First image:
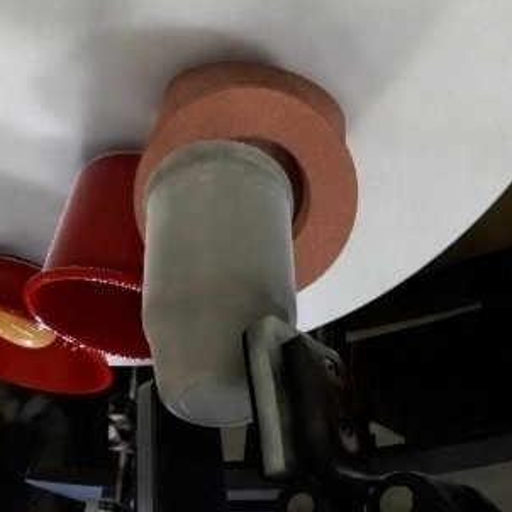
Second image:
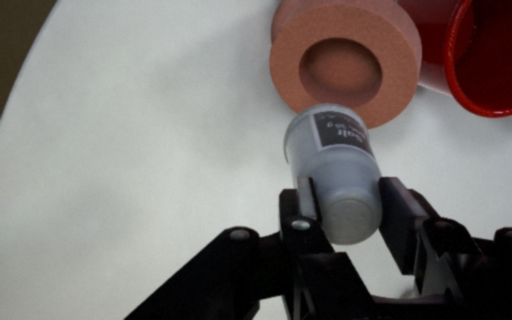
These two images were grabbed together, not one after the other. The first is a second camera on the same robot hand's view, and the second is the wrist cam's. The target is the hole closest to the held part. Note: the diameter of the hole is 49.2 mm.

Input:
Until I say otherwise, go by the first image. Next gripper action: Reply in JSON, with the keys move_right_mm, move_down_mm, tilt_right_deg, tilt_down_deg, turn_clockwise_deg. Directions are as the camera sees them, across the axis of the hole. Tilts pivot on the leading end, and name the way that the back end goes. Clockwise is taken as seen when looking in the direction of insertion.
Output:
{"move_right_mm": 11.7, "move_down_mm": 8.6, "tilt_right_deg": 1, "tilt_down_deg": -27, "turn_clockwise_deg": 0}
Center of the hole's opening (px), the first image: (247, 200)
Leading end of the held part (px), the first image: (218, 200)
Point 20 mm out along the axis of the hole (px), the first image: (251, 211)
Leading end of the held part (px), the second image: (325, 142)
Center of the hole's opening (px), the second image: (339, 75)
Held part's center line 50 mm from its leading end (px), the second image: (338, 190)
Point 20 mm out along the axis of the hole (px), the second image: (331, 96)
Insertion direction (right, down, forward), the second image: [0.35, -0.70, 0.63]
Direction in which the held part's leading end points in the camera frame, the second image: [0.03, -0.46, 0.89]
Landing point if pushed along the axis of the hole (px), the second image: (341, 95)
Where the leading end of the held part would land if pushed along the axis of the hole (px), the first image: (216, 178)
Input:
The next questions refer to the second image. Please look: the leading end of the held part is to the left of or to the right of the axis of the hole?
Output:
Right
